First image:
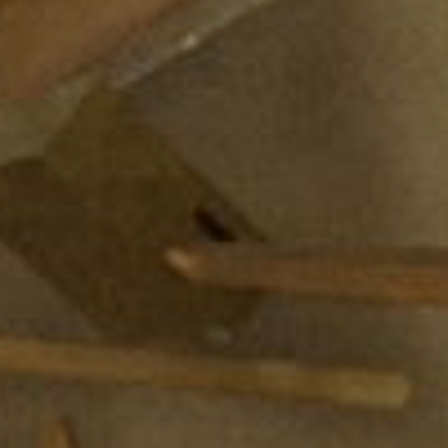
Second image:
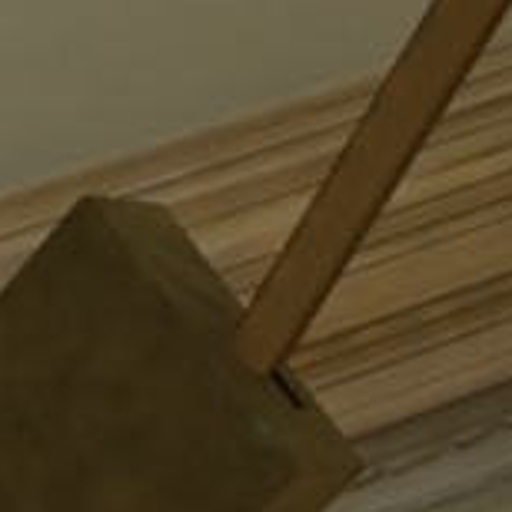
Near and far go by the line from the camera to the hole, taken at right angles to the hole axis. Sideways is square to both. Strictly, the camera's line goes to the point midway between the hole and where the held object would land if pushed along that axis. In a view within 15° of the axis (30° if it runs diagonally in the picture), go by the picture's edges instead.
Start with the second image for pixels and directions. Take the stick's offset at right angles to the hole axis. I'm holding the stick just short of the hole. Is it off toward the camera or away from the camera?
It's off toward the camera.
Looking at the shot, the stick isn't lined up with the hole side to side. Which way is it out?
Left
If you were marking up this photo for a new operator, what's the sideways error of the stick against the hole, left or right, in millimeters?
Left, 3.1 mm
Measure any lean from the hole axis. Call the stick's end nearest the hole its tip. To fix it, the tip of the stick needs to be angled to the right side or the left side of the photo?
It needs to be angled to the left side.
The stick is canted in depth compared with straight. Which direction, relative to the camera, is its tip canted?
Away from the camera
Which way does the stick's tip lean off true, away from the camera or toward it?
Away
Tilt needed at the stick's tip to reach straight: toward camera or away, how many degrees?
Toward, 7.6°
